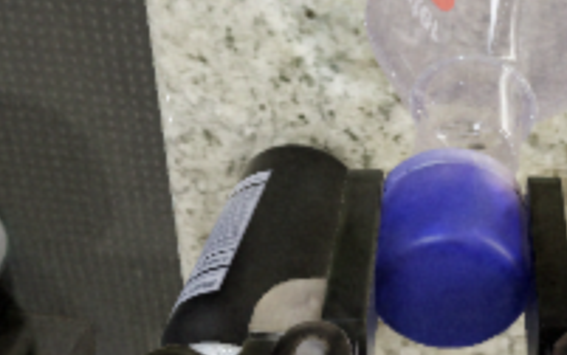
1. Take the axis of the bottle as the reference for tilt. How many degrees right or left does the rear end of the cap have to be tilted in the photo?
5° left.
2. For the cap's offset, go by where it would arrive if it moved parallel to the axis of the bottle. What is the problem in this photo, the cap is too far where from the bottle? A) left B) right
A
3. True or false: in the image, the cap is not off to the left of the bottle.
False
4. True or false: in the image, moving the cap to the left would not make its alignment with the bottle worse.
False
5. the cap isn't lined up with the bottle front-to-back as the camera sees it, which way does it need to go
back, away from the camera
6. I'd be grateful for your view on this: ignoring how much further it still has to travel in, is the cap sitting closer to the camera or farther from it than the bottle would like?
closer
